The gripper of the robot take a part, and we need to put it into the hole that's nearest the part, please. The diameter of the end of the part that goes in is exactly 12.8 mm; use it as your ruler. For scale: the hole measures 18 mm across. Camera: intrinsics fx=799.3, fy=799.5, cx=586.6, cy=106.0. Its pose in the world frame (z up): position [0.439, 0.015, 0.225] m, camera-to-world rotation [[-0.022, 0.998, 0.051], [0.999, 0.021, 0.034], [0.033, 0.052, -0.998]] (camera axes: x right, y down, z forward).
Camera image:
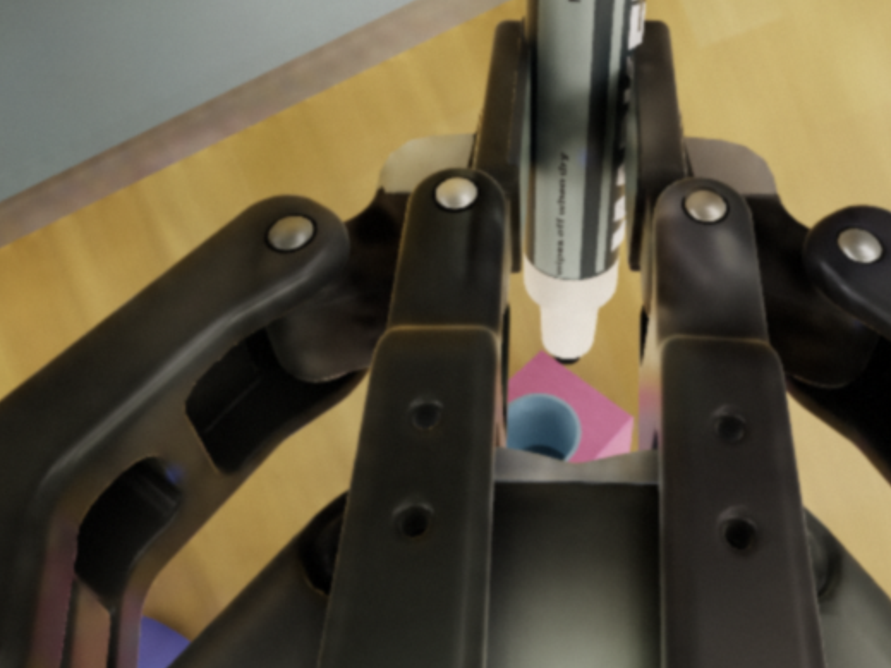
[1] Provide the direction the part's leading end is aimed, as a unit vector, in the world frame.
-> [0.87, -0.01, -0.49]
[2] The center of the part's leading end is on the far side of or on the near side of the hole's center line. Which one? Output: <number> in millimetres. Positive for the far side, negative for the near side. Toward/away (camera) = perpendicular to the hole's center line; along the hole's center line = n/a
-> -0.2
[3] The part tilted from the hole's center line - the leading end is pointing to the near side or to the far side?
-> Near side
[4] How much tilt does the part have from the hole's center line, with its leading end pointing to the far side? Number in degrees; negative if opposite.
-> -2.9
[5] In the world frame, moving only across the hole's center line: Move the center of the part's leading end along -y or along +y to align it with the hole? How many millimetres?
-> -y, 6.1 mm
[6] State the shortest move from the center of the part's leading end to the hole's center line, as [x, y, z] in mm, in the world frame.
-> [-0.1, -6.1, -0.1]
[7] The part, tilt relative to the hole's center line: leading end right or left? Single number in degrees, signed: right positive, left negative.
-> -0.6
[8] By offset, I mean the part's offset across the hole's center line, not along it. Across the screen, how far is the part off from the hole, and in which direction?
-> 6.1 mm to the right
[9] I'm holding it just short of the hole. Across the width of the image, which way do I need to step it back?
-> To the left.
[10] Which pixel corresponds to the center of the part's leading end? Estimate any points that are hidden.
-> [566, 358]
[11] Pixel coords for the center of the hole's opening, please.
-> [537, 431]
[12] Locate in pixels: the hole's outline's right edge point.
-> [577, 431]
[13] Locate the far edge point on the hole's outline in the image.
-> [538, 396]
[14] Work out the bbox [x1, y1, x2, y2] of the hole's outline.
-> [497, 397, 576, 468]
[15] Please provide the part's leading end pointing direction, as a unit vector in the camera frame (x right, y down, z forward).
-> [-0.05, 0.85, 0.53]
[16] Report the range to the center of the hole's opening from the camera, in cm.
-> 19.7 cm
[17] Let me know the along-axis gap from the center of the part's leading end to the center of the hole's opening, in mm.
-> 26.2 mm
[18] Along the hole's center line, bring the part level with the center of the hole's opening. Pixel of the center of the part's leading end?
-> [564, 431]
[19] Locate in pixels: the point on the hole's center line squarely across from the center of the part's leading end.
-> [537, 357]
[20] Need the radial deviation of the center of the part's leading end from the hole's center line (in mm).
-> 6.1 mm
